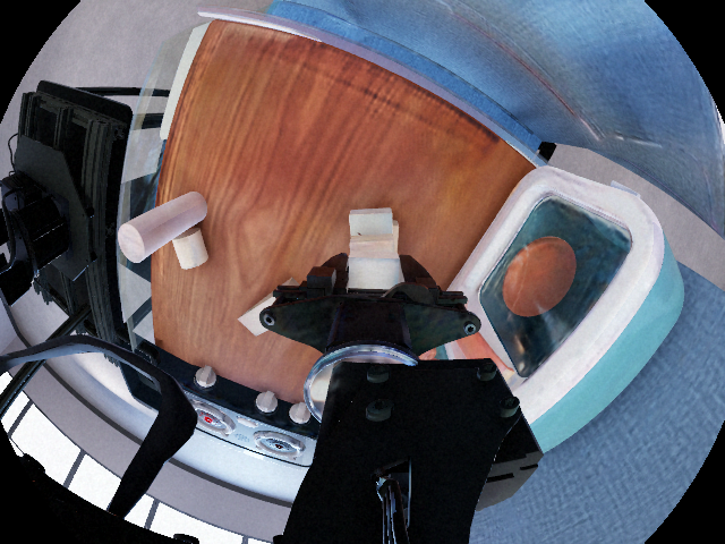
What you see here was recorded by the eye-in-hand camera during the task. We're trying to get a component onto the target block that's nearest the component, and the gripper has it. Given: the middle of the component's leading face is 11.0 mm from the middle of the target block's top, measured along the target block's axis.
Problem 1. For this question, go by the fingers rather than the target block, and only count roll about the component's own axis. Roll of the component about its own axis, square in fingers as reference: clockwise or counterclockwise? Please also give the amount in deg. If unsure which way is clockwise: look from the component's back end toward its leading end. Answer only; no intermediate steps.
0°
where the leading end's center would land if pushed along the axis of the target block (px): [373, 265]
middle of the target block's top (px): [373, 261]
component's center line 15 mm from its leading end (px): [373, 281]
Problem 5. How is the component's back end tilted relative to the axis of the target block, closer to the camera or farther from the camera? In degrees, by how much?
closer, 9°
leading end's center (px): [373, 272]
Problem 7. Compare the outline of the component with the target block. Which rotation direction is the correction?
Counterclockwise
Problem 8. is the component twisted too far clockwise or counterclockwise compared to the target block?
clockwise
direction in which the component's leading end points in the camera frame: [0.04, -0.33, 0.94]
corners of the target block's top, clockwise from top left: [349, 243], [394, 241], [395, 278], [353, 281]
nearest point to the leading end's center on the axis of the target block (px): [373, 269]
